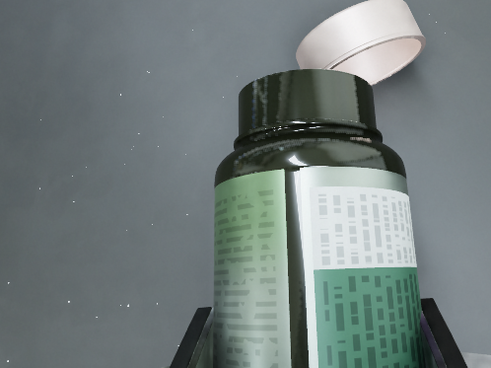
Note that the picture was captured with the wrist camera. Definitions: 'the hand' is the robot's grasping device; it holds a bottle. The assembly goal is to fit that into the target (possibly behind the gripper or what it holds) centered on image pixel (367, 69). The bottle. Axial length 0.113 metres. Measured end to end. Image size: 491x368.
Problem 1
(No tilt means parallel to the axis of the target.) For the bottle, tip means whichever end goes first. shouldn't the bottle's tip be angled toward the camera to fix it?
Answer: yes
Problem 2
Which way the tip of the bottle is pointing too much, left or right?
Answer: It points too much to the right.
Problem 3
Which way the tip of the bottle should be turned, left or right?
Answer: It should be turned to the left.
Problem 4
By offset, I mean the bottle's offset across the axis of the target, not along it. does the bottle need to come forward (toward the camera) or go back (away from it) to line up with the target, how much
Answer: back, 37 mm
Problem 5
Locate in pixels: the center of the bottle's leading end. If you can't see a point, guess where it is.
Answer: [305, 97]
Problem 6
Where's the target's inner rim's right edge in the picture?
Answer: [421, 45]
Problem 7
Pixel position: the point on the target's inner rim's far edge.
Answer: [370, 84]
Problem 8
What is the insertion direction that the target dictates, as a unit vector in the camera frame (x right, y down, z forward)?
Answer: [-0.36, -0.90, 0.23]
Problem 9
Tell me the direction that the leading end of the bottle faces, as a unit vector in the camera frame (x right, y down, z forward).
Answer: [-0.04, -0.95, 0.30]
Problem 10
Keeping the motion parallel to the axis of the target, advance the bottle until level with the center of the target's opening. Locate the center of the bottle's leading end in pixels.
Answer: [294, 70]
